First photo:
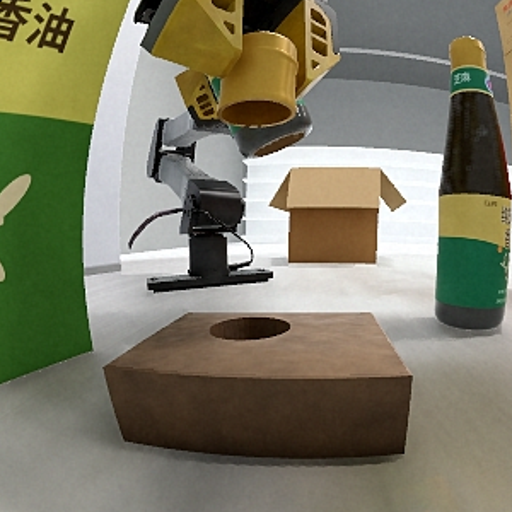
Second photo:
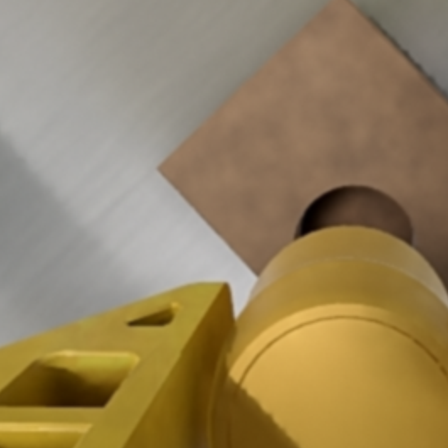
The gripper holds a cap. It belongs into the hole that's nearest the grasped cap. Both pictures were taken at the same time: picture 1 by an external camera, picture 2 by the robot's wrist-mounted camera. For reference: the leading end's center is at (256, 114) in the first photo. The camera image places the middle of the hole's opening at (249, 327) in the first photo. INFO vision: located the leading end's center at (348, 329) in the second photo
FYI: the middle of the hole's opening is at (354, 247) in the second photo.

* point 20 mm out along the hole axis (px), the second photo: (353, 262)

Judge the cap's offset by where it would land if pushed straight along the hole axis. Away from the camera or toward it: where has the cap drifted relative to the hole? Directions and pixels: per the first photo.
Toward it

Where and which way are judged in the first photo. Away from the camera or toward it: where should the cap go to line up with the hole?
Away from it
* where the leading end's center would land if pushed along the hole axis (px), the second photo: (358, 226)
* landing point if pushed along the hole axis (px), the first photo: (255, 330)
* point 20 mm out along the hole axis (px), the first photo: (247, 282)
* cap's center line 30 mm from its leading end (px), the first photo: (260, 56)
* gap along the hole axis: 92 mm
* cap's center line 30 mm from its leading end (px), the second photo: (346, 419)

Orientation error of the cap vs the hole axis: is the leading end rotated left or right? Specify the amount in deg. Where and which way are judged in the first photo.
right, 1.6 degrees

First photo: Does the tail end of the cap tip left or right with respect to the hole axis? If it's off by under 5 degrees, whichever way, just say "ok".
ok

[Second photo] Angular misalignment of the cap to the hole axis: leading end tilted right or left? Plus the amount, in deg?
left, 1.2 degrees
